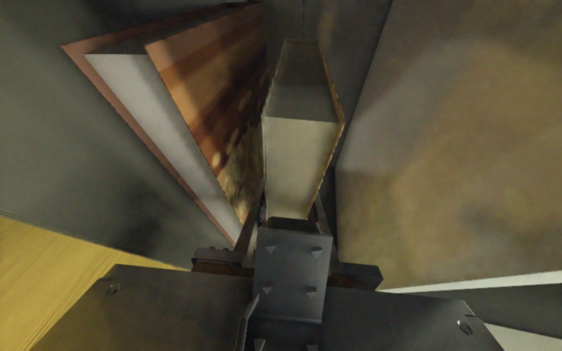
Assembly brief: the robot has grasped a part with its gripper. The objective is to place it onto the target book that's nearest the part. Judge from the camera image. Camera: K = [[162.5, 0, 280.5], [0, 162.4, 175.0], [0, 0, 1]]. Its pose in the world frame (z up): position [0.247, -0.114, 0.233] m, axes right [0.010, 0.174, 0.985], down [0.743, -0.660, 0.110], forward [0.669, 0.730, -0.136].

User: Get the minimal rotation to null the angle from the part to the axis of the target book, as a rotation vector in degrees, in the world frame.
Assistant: [6, -4, 0]
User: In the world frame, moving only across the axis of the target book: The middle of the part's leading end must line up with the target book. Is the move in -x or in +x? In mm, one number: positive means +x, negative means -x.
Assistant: -13
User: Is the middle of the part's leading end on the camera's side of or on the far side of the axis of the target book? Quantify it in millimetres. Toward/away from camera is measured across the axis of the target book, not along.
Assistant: Hard to tell from this view: probably between 3 mm to the camera's side and 16 mm to the far side. A closer look or another angle would help.
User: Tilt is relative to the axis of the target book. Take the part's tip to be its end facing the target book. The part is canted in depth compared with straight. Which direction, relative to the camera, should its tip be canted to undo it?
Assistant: Away from the camera
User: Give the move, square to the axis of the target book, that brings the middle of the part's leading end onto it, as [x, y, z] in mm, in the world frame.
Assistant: [-12.8, -4.2, 0.0]
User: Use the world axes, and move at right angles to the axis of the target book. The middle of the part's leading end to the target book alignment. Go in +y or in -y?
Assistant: -y
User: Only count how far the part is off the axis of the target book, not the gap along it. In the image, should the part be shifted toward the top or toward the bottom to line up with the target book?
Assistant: Toward the top
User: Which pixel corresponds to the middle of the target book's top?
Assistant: [259, 155]
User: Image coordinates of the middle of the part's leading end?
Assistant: [274, 163]
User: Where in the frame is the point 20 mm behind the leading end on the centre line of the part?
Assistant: [289, 164]
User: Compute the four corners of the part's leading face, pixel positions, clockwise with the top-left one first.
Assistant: [284, 37], [277, 173], [267, 252], [260, 114]
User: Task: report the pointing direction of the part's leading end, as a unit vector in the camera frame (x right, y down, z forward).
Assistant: [-1.00, -0.10, 0.01]
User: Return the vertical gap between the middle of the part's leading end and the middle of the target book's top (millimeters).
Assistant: 19
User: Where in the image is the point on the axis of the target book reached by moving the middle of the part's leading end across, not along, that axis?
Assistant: [273, 157]
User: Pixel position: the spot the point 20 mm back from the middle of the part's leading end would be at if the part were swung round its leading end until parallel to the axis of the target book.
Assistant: [289, 164]
